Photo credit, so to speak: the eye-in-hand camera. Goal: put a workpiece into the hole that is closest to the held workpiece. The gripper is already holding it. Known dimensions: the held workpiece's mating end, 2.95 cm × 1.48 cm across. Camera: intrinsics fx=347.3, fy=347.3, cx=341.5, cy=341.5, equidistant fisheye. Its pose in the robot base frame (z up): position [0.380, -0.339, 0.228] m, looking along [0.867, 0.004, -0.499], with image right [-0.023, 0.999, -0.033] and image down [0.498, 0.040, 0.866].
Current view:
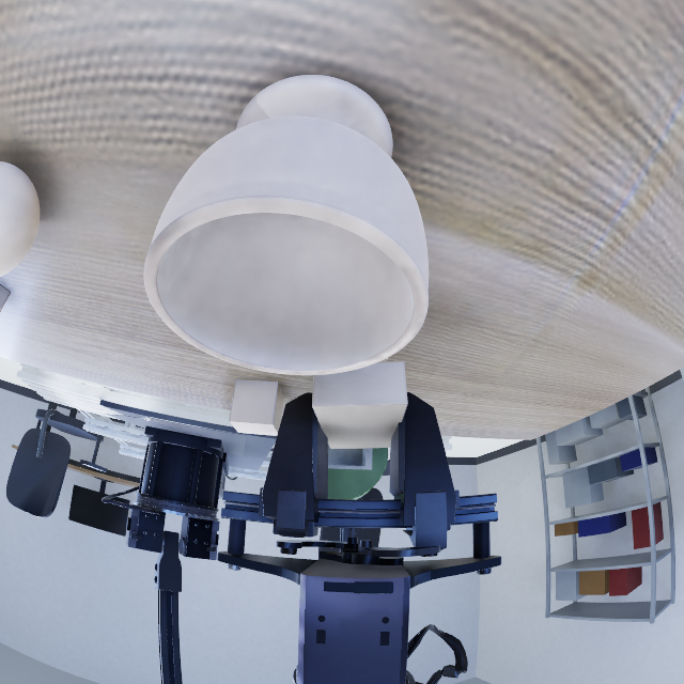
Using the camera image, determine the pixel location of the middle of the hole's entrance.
[337, 450]
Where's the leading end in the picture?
[361, 433]
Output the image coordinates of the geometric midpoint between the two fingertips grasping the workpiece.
[361, 403]
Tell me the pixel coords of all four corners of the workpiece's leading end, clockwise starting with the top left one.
[330, 418], [392, 417], [393, 447], [330, 448]
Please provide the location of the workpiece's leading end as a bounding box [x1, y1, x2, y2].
[330, 417, 393, 448]
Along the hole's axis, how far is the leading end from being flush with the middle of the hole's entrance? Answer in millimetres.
Hard to tell from nearly end-on: about 21 to 41 mm. A side view would settle it.
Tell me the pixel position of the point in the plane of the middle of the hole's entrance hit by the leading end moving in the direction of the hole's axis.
[357, 446]
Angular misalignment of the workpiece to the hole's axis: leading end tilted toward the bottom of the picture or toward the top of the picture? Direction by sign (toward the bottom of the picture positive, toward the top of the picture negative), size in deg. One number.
0
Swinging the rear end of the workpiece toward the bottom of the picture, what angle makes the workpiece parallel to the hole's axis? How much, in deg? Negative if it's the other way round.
0
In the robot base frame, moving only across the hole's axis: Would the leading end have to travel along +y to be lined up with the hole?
No
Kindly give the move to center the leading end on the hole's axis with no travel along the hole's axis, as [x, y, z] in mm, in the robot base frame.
[0.0, -11.1, 2.6]
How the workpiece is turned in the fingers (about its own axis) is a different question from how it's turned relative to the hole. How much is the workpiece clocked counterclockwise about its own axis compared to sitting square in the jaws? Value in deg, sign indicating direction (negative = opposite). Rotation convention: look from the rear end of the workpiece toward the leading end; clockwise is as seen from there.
1
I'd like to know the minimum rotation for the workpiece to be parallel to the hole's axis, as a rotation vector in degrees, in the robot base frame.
[0, 0, -5]
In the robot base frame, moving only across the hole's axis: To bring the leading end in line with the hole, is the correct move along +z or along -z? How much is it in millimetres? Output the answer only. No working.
+z, 3 mm
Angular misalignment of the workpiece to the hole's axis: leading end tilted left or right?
Right
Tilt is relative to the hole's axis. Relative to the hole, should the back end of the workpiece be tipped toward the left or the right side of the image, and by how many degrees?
Toward the right side, 5 degrees
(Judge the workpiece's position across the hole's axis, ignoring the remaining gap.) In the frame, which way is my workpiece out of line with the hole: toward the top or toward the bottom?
top
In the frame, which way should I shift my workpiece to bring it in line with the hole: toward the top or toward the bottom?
bottom
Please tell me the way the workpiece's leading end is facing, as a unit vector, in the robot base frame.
[1.00, 0.09, 0.00]
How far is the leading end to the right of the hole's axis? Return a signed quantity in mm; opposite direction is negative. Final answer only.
11
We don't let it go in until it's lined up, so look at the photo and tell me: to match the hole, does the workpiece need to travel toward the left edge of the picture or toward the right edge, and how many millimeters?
Toward the left edge, 11 mm
